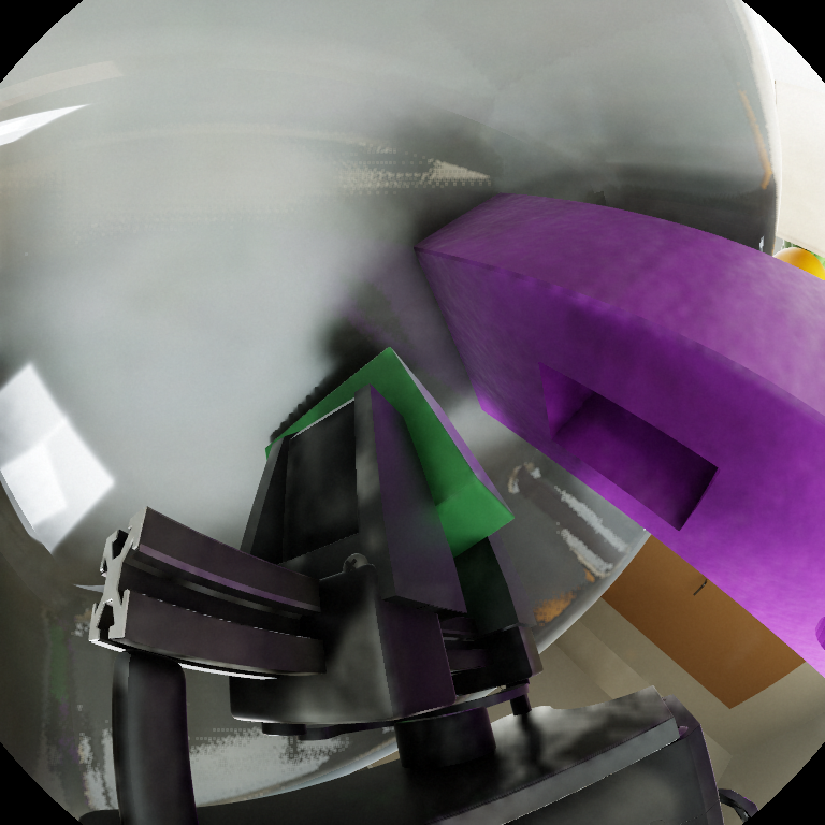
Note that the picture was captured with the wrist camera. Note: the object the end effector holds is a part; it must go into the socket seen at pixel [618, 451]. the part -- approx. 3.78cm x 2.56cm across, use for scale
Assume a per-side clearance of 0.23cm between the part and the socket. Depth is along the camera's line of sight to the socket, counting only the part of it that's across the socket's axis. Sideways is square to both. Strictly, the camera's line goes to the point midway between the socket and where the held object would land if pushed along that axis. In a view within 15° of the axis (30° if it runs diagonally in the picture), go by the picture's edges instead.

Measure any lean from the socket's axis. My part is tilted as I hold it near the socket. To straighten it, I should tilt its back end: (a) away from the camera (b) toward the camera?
b

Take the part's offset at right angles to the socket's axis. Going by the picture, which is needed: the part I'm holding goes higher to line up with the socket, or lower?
lower

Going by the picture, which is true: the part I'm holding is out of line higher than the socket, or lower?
higher

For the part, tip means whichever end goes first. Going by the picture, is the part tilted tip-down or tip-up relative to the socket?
tip-down

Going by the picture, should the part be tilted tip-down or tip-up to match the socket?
tip-up

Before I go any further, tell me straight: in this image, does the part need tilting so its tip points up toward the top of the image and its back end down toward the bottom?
Yes

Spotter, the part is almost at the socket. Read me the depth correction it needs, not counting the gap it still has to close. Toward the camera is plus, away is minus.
+1 mm

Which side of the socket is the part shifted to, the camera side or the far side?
The far side, 1 mm.

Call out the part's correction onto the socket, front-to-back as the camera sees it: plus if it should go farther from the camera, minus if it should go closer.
-1 mm
